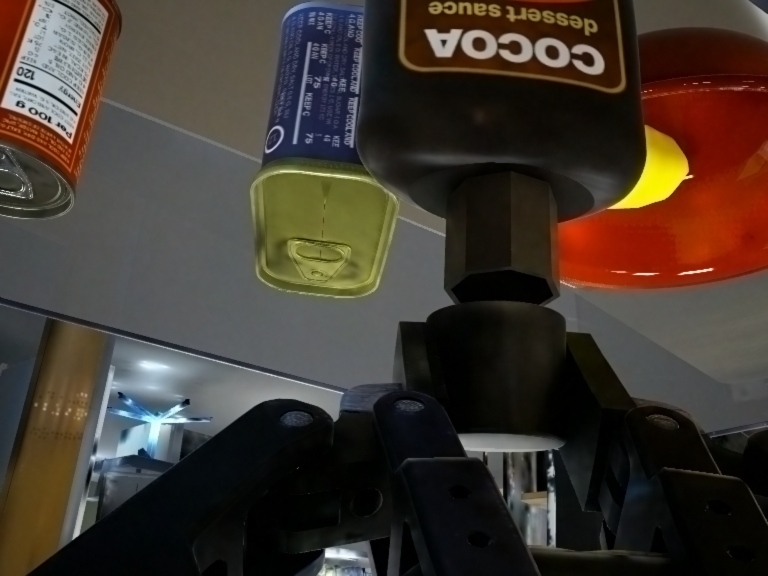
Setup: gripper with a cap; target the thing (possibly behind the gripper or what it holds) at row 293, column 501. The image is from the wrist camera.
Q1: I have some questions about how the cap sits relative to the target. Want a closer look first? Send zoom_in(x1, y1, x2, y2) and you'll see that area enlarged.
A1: zoom_in(360, 240, 620, 500)
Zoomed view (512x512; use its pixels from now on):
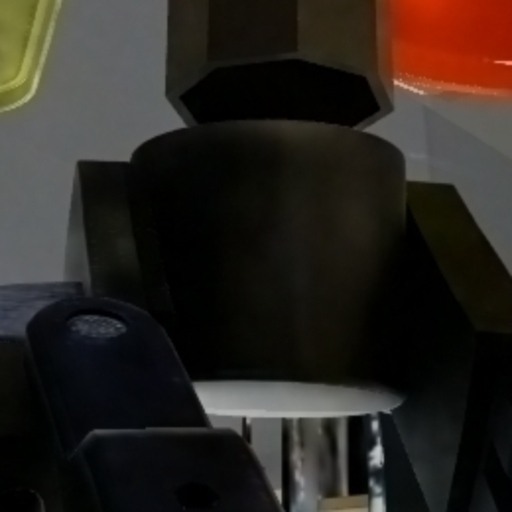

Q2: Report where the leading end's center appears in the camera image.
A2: (265, 160)

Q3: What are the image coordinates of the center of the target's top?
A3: (279, 104)

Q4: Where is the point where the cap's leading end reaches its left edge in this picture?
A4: (128, 158)

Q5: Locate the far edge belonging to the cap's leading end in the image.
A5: (266, 196)

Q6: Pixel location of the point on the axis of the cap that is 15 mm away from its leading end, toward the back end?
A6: (264, 293)

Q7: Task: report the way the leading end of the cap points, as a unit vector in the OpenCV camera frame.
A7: [0.05, -0.95, 0.32]

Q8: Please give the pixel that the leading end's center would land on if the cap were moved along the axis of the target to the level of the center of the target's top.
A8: (265, 114)

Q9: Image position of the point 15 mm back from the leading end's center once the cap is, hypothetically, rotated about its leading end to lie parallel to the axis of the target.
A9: (265, 289)

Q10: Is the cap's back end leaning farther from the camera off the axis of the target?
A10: yes

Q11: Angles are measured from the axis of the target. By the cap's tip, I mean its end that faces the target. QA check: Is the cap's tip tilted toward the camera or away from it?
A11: The tip is tilted 6° toward the camera.

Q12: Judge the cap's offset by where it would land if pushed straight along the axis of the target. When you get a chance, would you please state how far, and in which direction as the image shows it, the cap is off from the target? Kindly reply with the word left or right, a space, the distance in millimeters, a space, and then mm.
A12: left 1.5 mm

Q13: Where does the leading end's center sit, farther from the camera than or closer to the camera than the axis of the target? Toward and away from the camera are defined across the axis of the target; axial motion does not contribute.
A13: farther

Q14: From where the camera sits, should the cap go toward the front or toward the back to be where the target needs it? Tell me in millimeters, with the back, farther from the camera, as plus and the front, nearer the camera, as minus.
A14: -2.7 mm

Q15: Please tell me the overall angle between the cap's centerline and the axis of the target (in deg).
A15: 6
